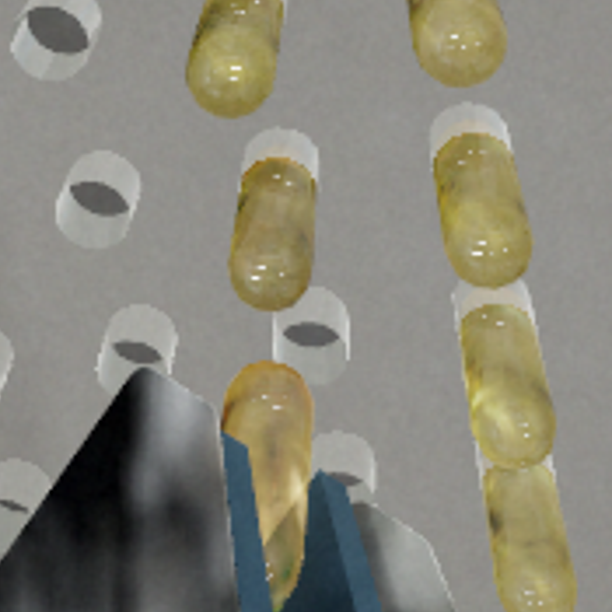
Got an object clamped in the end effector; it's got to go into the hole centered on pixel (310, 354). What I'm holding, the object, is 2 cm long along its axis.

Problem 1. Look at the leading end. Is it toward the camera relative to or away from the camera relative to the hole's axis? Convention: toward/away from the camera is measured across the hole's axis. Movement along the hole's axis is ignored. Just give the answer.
toward
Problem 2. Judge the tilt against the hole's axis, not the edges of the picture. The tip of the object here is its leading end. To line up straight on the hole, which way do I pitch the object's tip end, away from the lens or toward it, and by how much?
Away from the lens, 4°
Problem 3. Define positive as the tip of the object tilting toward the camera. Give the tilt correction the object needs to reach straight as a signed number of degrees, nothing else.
-4
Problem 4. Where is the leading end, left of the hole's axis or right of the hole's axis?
left
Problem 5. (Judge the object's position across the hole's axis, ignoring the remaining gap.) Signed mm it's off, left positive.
2.8 mm
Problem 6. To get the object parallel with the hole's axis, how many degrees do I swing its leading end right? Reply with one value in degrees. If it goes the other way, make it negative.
0
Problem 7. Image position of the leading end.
x=271, y=376
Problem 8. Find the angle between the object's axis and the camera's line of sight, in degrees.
40 deg
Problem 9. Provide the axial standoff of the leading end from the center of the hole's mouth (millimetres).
17.2 mm
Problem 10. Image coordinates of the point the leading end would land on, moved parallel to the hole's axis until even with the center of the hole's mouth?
x=283, y=247
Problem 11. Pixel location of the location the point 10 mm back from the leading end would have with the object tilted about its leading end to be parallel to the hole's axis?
x=262, y=475
